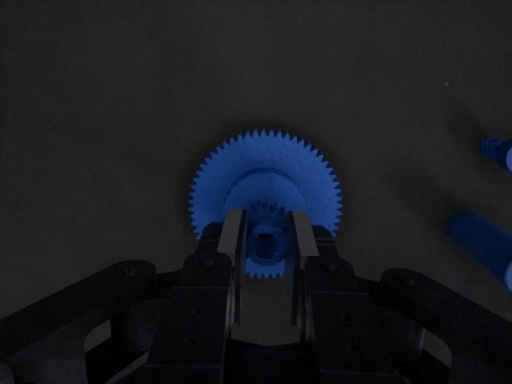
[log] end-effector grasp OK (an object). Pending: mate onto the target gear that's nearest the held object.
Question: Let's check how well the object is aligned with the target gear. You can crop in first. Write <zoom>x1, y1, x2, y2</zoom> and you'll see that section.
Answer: <zoom>150, 140, 340, 330</zoom>
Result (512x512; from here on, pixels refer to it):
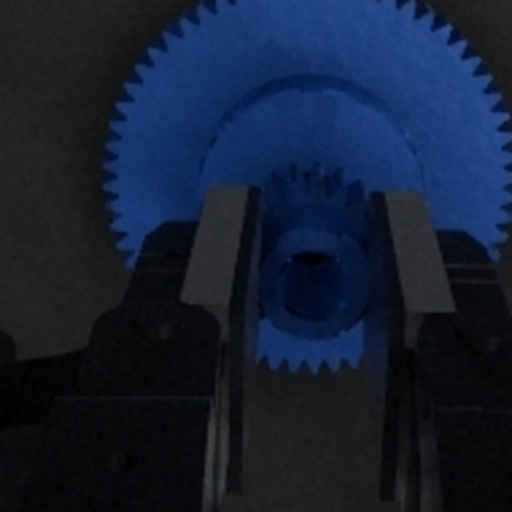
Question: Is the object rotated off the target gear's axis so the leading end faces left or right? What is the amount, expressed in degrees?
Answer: 0°
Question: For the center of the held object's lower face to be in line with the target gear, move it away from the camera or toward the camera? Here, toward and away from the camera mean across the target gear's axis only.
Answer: Toward
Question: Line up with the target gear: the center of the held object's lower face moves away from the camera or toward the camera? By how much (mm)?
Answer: 4.5 mm toward
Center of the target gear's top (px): [310, 203]
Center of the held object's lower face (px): [311, 236]
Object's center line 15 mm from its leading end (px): [313, 271]
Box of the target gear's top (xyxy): [195, 89, 425, 312]
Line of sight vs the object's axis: 17°
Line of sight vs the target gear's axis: 17°
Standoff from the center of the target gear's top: 1.5 mm
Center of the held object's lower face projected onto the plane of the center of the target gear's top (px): [311, 233]
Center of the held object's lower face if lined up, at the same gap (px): [310, 206]
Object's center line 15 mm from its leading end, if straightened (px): [312, 274]
